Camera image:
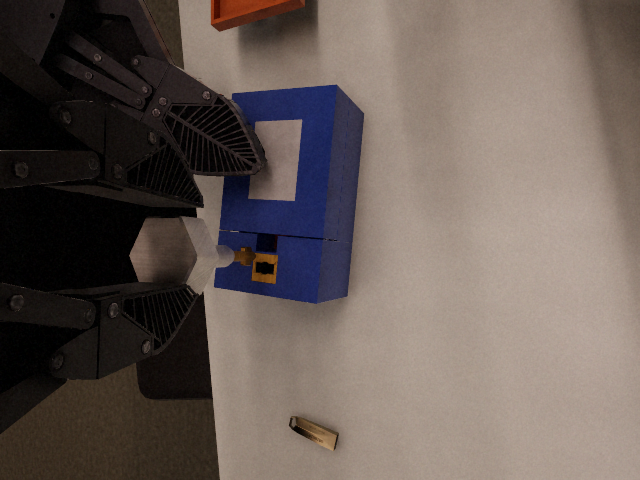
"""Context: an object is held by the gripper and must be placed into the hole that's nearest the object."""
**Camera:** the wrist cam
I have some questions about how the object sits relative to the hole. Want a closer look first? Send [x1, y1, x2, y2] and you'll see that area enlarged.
[200, 210, 300, 310]
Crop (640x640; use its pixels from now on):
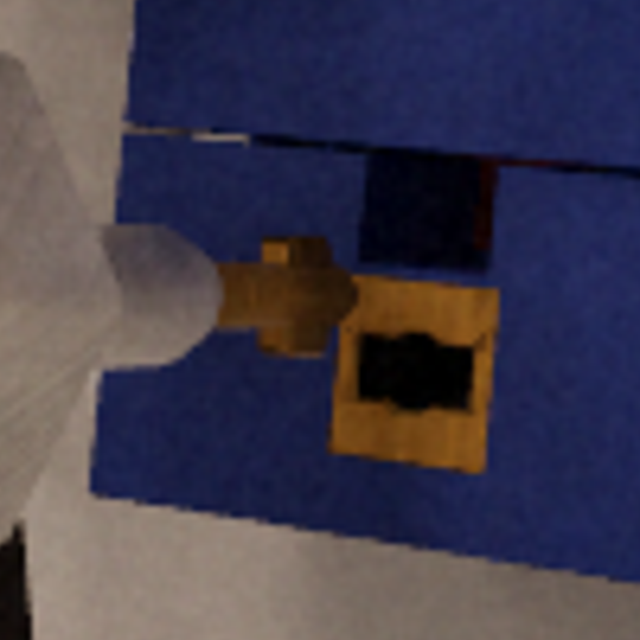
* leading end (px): [346, 294]
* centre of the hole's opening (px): [412, 372]
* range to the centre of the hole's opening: 25.6 cm
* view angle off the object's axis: 34 degrees
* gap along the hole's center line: 0.93 cm
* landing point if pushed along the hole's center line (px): [399, 295]
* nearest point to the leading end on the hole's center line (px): [359, 373]
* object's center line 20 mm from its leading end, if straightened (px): [219, 292]
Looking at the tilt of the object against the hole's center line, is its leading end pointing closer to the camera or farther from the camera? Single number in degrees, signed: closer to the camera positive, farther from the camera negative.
+1
